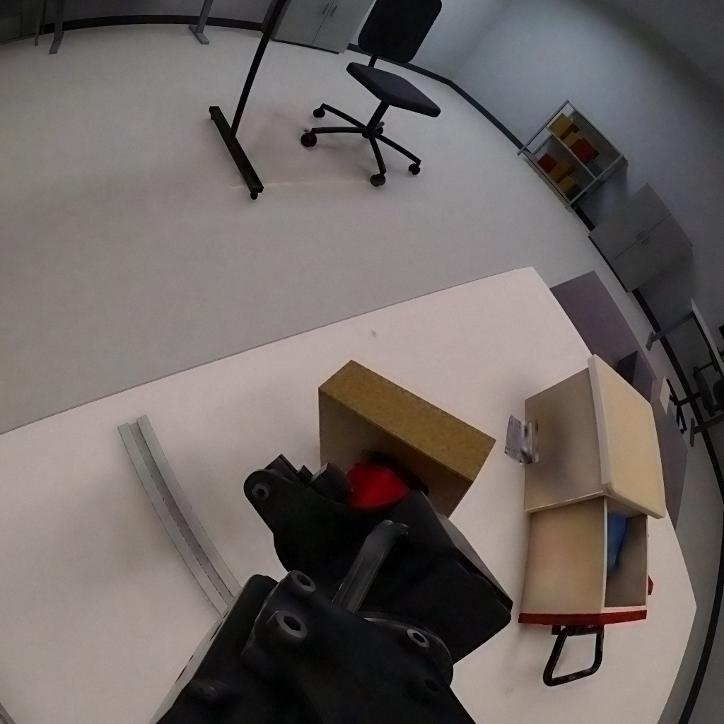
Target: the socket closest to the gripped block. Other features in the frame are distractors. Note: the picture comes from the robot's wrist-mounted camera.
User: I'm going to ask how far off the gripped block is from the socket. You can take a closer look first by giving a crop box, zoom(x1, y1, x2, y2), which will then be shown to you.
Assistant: zoom(320, 410, 470, 560)
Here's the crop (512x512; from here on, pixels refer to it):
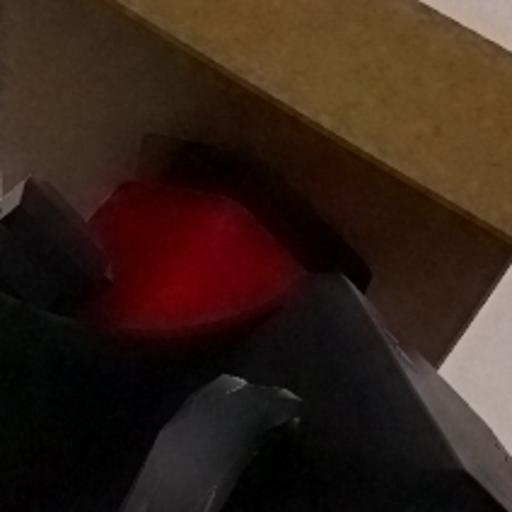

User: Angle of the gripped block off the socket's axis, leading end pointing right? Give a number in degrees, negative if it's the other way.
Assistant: -1

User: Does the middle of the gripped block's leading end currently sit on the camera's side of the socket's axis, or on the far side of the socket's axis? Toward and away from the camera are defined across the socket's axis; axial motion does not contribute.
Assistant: Far side

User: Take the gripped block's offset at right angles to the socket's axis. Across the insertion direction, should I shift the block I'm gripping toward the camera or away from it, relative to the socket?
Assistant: I should shift it toward the camera.

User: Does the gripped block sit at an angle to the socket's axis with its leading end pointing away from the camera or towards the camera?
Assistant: Away

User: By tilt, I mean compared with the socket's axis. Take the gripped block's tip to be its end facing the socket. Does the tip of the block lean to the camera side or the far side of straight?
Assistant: It leans to the far side, by 5°.
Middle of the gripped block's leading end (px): (218, 273)
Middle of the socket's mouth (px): (244, 240)
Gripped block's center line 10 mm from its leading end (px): (183, 318)
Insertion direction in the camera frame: [0.59, -0.52, 0.62]
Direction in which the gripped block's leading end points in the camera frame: [0.56, -0.47, 0.68]
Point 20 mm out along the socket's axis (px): (169, 334)
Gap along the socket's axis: 5.7 mm
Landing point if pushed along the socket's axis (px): (238, 248)
